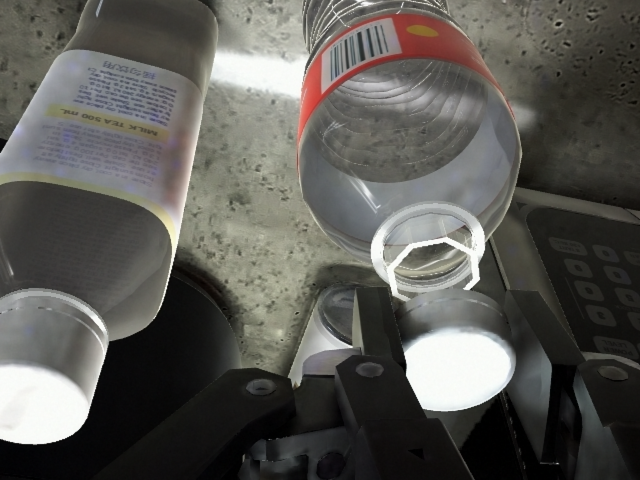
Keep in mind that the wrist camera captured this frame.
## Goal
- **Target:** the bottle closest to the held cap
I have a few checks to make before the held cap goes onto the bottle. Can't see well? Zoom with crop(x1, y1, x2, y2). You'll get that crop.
crop(310, 240, 530, 460)
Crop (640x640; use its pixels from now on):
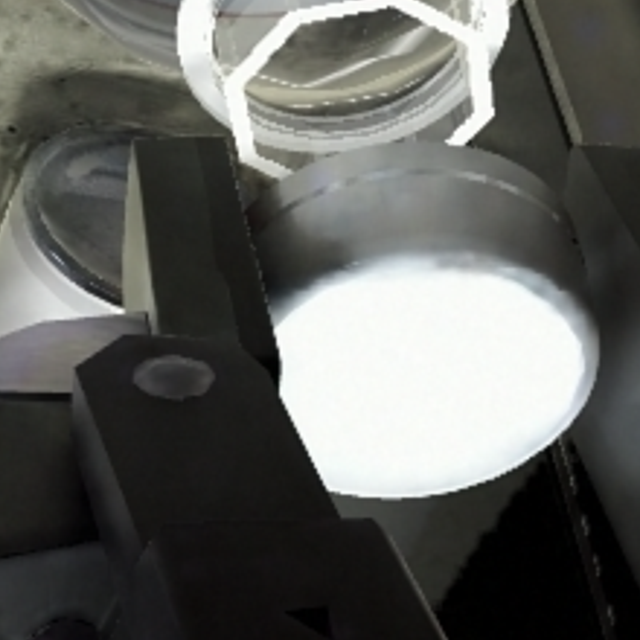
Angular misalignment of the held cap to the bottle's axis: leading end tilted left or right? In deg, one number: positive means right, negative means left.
+1
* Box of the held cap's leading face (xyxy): [211, 138, 577, 395]
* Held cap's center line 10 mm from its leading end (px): [412, 370]
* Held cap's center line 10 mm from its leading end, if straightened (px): [415, 371]
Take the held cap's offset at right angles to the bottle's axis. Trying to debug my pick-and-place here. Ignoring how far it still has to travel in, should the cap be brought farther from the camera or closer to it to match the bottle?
Closer
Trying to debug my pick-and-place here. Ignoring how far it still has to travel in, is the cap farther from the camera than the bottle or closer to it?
Farther
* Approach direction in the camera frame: [-0.04, -0.62, 0.79]
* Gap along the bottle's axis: 17.8 mm
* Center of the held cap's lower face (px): [392, 273]
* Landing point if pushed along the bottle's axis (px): [357, 121]
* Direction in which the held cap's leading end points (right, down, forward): [-0.01, -0.61, 0.79]
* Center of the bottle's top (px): [361, 101]
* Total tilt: 1°
